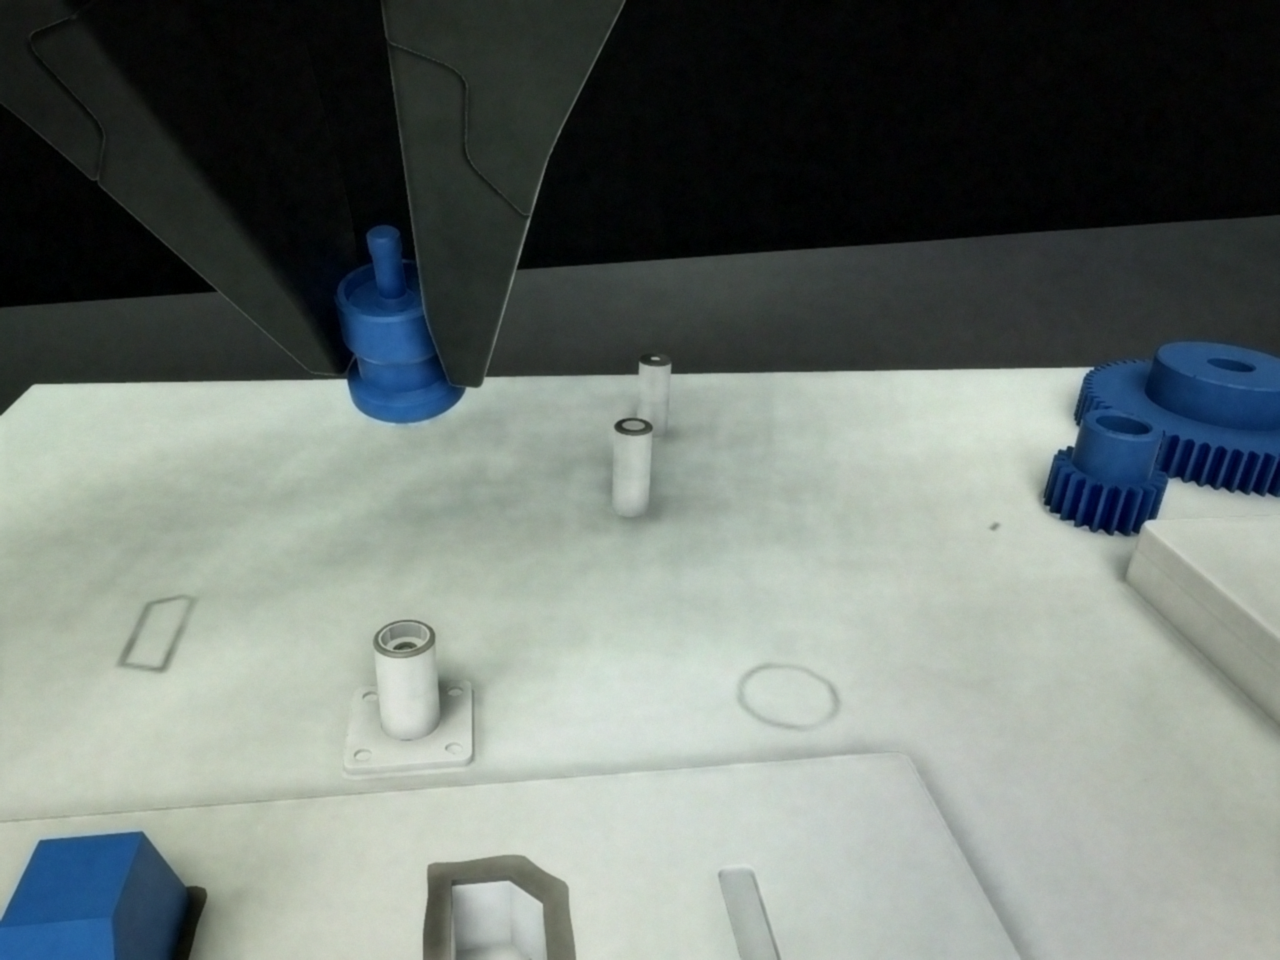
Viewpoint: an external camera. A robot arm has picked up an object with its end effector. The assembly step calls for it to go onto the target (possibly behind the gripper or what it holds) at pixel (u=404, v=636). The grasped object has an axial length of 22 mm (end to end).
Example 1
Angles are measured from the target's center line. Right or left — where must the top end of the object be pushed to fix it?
It must be pushed to the right.
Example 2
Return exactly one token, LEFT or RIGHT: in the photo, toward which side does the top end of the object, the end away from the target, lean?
LEFT
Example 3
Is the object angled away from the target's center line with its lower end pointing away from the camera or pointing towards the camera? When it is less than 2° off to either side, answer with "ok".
Away
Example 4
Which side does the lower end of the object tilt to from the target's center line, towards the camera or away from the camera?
Away
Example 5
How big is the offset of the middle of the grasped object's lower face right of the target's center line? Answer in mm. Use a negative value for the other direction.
3.1
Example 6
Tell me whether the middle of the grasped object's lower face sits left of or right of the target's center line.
Right
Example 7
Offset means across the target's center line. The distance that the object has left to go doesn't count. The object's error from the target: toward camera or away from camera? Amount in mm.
Away from camera, 5.2 mm.
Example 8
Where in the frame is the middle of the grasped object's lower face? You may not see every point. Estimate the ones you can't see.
[409, 389]
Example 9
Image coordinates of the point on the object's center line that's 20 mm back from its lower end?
[385, 249]
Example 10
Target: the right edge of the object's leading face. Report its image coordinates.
[466, 382]
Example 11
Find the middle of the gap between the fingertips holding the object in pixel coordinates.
[396, 363]
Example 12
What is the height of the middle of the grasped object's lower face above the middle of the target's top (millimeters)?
34.4 mm
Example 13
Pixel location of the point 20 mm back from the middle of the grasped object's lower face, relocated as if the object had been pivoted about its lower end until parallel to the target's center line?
[398, 231]
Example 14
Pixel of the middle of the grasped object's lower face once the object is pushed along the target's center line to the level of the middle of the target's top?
[424, 612]
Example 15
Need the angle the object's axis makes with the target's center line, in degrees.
16°
